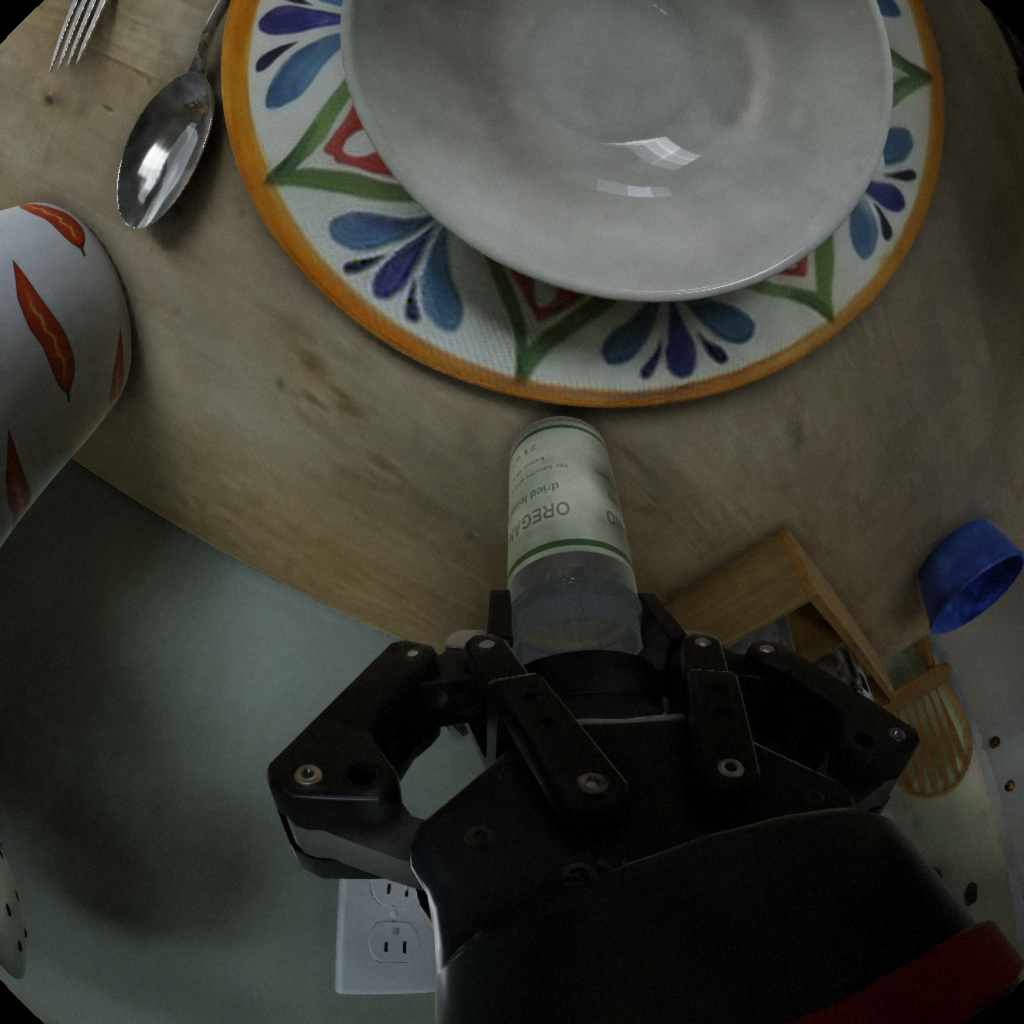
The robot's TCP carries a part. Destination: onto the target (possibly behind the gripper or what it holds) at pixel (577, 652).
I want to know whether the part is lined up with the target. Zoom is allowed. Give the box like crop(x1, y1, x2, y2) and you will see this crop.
crop(460, 550, 680, 770)
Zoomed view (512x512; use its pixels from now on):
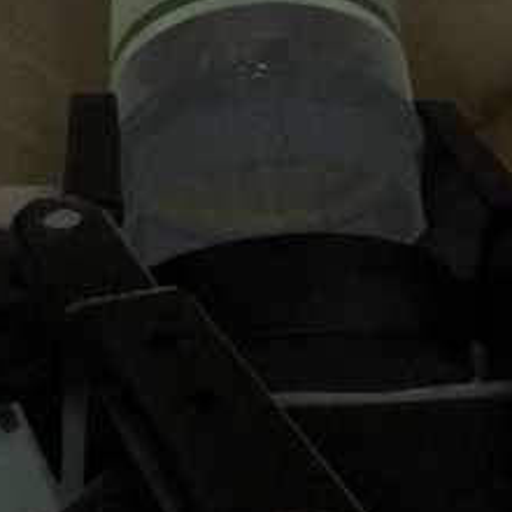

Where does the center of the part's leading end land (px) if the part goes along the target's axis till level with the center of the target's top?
(274, 247)

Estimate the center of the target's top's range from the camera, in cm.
16.0 cm

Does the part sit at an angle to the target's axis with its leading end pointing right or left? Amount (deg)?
Left, 0.1 degrees

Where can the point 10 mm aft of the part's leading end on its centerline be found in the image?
(287, 386)

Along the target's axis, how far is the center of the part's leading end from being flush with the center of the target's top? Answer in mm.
11.7 mm

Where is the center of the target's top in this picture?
(272, 237)

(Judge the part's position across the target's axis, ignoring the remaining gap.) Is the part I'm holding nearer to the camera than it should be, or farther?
It's farther than it should be.

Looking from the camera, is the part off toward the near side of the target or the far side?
Far side

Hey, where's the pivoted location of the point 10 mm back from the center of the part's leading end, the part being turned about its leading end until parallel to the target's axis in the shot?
(287, 386)

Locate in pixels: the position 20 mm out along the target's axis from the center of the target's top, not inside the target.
(284, 366)

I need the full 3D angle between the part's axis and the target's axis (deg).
0.2 degrees

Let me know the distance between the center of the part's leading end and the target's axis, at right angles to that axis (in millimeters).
3.0 mm
